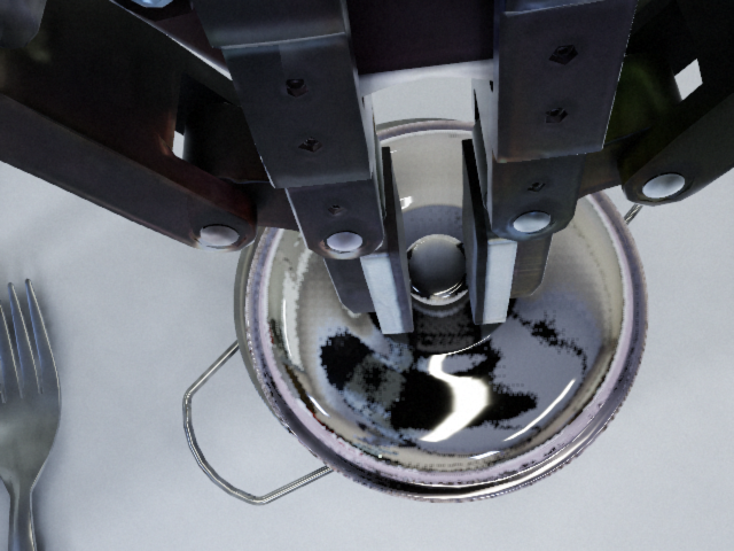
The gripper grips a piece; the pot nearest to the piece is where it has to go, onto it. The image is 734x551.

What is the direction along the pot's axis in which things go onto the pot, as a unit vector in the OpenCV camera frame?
[0.08, 0.34, 0.94]
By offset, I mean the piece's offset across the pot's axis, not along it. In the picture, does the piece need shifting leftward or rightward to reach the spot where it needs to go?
It needs shifting leftward.
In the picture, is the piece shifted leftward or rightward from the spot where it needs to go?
It's shifted rightward.
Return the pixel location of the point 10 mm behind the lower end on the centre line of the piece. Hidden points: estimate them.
(438, 279)
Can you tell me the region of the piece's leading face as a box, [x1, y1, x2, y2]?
[246, 121, 648, 502]
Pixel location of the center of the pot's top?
(423, 285)
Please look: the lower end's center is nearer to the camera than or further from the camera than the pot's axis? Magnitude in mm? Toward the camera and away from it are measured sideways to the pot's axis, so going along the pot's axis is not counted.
3 mm nearer
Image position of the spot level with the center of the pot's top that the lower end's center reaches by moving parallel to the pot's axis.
(439, 299)
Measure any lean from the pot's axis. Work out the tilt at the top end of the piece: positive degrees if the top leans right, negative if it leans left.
-2°
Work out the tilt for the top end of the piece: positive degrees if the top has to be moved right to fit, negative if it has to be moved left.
+2°
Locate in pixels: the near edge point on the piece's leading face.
(438, 503)
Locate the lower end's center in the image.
(439, 293)
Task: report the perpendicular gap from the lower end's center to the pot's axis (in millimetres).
5
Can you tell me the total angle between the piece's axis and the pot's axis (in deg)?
2
